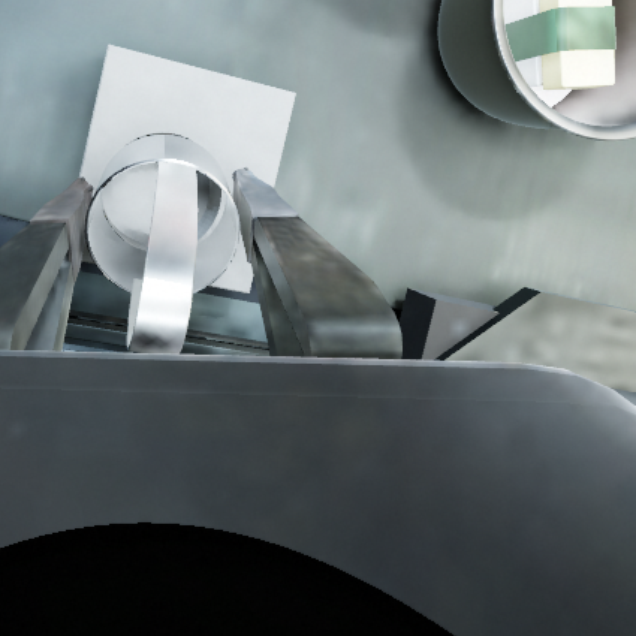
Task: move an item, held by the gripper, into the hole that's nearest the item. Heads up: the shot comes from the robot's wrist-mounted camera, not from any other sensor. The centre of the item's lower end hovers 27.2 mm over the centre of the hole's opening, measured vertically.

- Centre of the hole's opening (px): [162, 193]
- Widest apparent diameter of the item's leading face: 130 px
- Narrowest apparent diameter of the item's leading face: 120 px
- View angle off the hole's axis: 9.4°
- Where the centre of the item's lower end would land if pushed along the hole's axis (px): [154, 192]

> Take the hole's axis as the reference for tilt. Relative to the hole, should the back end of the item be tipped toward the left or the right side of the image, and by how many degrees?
Toward the right side, 8.6 degrees

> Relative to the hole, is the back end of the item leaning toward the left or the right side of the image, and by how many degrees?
Toward the left side, 8.6 degrees

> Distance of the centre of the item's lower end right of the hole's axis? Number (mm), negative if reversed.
-4

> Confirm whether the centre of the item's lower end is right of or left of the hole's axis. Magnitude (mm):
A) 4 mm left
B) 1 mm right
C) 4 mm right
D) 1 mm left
A

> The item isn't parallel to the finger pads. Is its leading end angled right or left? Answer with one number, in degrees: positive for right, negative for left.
0.0

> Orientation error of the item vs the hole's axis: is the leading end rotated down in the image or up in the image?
Up

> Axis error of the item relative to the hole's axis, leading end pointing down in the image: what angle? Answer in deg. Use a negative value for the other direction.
-16.7
